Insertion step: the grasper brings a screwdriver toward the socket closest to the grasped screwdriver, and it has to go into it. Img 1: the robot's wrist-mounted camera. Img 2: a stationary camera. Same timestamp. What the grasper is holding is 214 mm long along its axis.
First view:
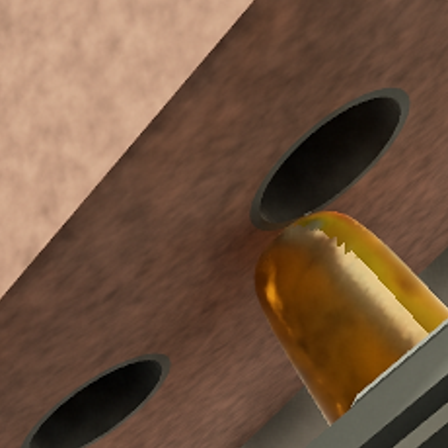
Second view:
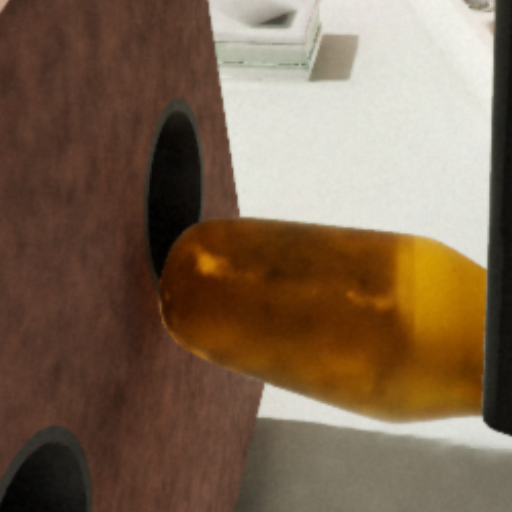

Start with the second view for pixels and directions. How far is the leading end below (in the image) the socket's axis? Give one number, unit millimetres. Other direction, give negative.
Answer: 10.5

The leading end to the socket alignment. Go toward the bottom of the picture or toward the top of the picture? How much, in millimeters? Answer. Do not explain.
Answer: up, 10.5 mm

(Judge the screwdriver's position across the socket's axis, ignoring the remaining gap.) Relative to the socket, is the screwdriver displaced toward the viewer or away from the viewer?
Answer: Toward the viewer

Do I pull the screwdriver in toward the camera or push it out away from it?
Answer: Push it out away from the camera, 8.1 mm.

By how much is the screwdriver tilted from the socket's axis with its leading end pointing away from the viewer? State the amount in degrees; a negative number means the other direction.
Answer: -3

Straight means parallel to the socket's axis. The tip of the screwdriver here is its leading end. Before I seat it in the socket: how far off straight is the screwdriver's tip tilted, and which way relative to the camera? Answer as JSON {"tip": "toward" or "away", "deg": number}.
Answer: {"tip": "toward", "deg": 3}

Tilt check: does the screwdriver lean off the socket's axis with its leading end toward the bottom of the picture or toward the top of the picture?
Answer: up

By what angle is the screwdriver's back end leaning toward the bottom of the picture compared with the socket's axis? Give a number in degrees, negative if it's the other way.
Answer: 8
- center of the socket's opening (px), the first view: x=330, y=162
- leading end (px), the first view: x=285, y=232
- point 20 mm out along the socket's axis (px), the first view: x=417, y=265
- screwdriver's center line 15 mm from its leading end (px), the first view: x=347, y=311
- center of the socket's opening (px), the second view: x=176, y=201
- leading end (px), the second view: x=167, y=275
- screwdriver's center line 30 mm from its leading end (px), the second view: x=381, y=324
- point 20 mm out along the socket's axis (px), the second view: x=313, y=210
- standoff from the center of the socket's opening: 1.7 mm
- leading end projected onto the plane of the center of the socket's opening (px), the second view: x=155, y=274
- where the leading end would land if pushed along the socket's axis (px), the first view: x=278, y=224

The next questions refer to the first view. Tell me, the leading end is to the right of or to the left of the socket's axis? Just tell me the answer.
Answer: left

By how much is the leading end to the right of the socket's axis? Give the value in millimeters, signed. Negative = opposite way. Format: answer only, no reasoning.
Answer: -11.7
